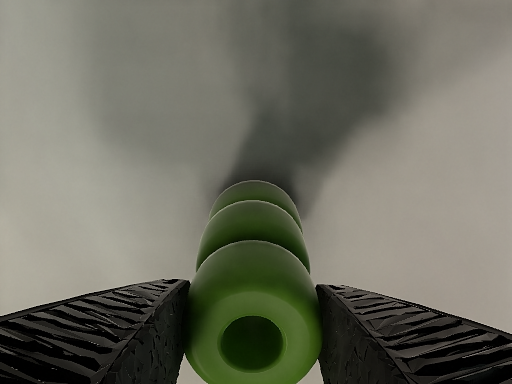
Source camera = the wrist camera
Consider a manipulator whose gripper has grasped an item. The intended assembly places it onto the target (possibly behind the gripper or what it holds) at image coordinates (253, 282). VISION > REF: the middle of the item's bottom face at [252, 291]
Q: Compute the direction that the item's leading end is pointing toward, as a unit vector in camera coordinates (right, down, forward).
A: [-0.01, -0.30, 0.95]
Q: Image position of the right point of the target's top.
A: [309, 280]
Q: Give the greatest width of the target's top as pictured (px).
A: 111
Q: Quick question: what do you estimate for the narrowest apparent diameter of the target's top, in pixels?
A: 93
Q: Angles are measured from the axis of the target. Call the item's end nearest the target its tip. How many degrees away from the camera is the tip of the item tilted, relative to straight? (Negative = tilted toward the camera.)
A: 5°
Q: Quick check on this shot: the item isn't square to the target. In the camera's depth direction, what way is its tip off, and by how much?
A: Away from the camera, 5°
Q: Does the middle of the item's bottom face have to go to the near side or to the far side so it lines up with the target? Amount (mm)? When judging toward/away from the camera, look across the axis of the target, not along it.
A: 0.6 mm to the near side
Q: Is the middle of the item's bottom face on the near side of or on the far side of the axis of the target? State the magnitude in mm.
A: 0.6 mm to the far side
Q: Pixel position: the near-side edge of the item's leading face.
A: [249, 237]
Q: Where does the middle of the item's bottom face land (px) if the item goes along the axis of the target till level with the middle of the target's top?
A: [251, 284]
